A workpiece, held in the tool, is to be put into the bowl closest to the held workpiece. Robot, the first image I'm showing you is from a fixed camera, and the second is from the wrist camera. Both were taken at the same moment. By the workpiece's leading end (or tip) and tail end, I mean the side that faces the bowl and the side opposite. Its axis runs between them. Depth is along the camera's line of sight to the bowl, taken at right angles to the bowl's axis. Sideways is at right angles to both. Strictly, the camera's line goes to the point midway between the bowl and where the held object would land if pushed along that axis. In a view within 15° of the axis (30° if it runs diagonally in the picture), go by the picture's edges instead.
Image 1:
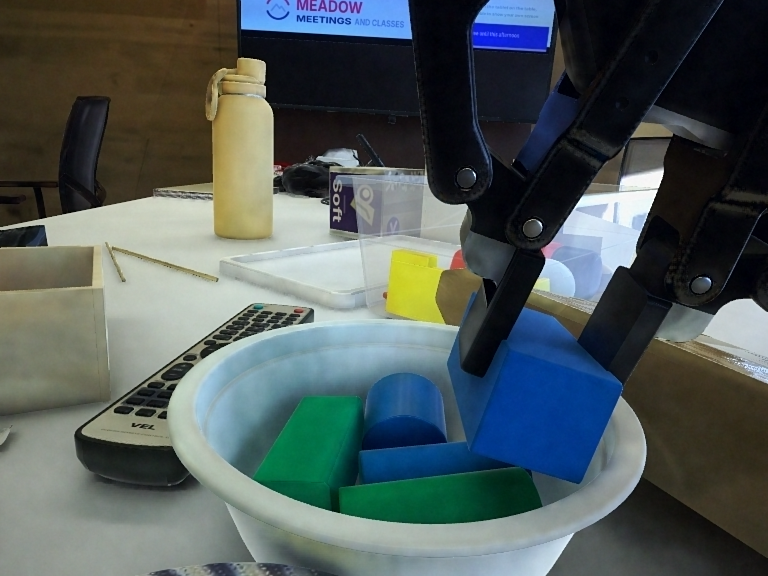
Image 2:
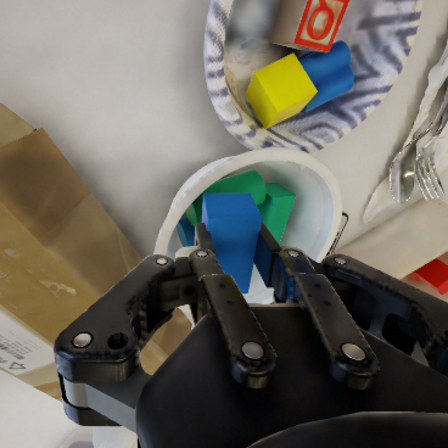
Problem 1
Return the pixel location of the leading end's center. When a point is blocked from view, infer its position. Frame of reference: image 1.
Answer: [501, 414]

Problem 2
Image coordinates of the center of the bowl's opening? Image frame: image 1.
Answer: [405, 388]

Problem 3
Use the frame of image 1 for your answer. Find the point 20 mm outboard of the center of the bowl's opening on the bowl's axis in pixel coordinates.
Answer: [409, 335]

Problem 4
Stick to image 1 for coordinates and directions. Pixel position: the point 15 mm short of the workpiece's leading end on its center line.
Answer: [518, 371]

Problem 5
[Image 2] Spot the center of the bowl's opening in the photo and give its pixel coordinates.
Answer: [252, 246]

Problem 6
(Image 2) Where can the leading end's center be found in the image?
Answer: [222, 230]

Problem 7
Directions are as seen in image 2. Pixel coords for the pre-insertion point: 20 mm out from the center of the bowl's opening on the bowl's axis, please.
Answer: [266, 263]

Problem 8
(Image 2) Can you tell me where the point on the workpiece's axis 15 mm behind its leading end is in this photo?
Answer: [226, 244]

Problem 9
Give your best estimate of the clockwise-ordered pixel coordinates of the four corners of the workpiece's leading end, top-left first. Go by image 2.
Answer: [203, 192], [250, 192], [239, 263], [198, 263]

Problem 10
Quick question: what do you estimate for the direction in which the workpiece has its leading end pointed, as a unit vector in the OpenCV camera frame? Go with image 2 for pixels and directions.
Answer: [-0.02, -0.51, 0.86]

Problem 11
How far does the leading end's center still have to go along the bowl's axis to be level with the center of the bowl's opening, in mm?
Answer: 4.0 mm

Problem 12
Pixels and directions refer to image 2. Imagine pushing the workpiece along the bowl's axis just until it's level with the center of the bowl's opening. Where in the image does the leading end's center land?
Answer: [220, 227]

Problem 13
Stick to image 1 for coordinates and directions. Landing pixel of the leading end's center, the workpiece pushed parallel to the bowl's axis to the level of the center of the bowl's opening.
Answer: [499, 426]

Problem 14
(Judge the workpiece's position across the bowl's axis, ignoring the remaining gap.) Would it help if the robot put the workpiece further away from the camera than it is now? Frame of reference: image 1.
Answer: Yes

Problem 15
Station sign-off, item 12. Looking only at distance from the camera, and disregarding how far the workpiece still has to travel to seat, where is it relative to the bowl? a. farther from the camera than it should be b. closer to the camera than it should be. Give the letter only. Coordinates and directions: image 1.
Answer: b

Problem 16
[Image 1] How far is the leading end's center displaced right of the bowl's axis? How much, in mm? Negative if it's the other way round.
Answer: 31.8

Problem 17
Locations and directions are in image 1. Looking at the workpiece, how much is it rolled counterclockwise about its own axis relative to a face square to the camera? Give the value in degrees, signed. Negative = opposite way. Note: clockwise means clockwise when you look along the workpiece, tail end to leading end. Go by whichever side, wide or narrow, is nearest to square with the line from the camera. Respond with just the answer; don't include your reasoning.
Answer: 20

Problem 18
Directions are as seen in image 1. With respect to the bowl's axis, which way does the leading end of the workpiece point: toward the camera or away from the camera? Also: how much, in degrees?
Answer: 3° toward

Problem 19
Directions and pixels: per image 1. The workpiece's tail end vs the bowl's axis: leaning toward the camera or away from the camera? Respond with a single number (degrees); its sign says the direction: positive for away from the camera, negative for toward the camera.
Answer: 3
